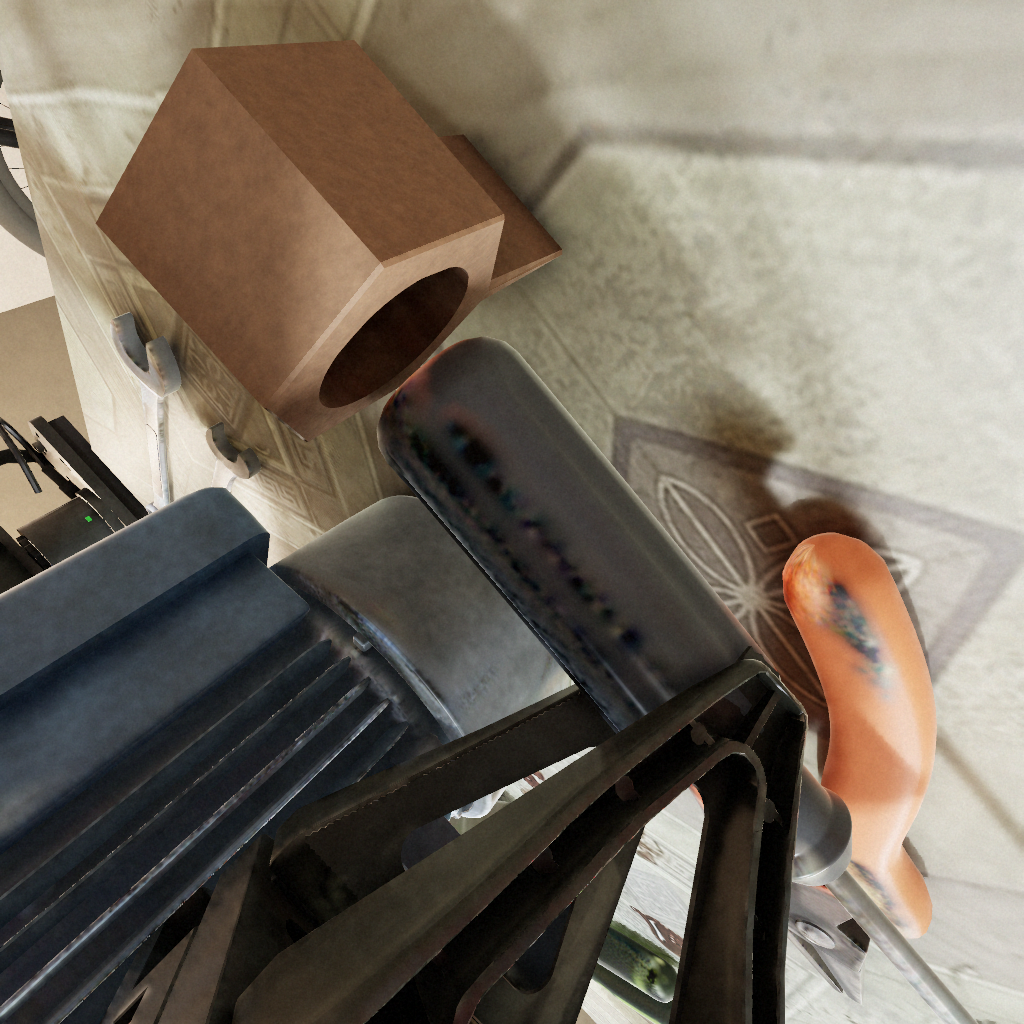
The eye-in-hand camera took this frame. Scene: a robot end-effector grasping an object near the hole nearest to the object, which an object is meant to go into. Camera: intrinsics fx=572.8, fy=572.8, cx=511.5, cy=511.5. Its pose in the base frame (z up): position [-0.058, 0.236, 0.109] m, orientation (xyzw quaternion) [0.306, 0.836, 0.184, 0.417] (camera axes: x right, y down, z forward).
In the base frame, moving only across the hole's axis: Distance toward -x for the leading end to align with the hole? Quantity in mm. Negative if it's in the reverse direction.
4.1
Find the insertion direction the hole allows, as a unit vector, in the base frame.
[0.00, -1.00, 0.00]
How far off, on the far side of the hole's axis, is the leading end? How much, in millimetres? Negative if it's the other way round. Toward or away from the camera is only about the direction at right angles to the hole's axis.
5.1
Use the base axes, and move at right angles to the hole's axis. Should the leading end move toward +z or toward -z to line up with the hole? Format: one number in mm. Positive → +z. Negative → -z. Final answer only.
3.0
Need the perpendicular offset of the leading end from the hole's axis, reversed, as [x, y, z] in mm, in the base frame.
[-4.1, 0.0, 3.0]
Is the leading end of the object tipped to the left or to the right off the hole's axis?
right
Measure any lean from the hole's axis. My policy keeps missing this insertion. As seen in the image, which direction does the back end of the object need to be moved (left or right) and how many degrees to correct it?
Right, 2 degrees
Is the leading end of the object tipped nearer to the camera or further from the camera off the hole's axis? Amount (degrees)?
0°
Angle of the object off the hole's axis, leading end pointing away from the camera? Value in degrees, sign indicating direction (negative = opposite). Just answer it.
0
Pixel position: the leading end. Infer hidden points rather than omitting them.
(426, 377)
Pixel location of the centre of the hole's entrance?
(396, 341)
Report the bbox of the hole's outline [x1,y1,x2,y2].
[319, 266, 468, 407]
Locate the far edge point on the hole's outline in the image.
(413, 360)
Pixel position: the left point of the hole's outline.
(324, 407)
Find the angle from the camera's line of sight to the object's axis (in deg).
78°
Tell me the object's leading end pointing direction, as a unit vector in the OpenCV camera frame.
[-0.64, -0.77, -0.05]
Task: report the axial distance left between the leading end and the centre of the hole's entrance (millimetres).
6.1 mm
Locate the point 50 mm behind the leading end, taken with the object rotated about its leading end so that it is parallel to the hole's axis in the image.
(621, 596)
